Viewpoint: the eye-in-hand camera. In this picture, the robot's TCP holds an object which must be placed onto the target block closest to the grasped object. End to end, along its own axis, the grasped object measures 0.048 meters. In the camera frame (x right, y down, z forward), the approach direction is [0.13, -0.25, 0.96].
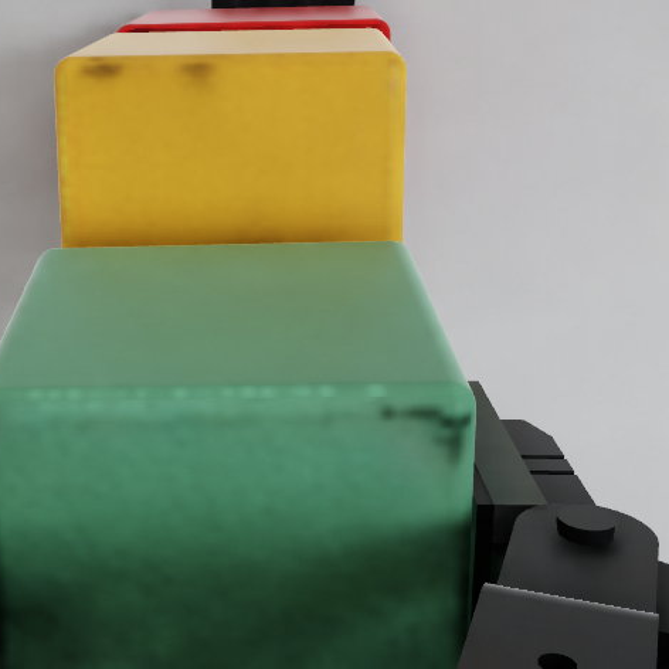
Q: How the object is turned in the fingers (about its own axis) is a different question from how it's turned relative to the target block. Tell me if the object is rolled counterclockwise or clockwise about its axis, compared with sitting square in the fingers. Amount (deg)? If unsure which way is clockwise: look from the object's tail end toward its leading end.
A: Counterclockwise, 1°
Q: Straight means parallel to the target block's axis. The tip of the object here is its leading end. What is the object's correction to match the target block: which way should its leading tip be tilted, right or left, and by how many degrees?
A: Right, 4 degrees
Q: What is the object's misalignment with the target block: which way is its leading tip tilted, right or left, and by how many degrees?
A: Left, 4 degrees
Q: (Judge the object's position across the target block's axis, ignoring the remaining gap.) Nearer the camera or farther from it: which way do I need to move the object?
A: Nearer the camera.
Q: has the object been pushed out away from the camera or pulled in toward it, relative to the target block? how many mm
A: pushed out away from the camera, 21.9 mm
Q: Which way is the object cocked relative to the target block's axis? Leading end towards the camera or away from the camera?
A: Towards
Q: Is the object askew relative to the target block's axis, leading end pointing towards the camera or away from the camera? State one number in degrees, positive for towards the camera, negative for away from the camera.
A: 3
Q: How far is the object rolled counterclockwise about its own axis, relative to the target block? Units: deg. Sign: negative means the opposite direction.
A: 1
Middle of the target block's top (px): [227, 230]
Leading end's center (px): [226, 409]
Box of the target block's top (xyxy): [52, 54, 406, 395]
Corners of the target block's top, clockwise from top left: [52, 60], [406, 54], [397, 395], [67, 389]
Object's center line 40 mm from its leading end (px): [224, 574]
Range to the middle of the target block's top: 17.0 cm
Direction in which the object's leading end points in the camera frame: [0.07, -0.31, 0.95]
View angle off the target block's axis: 13°
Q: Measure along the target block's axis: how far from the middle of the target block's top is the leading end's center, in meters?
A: Unclear from nearly end-on: roughly 0.0010 to 0.0190 m. A side view would settle it.
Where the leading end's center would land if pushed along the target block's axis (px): [230, 385]
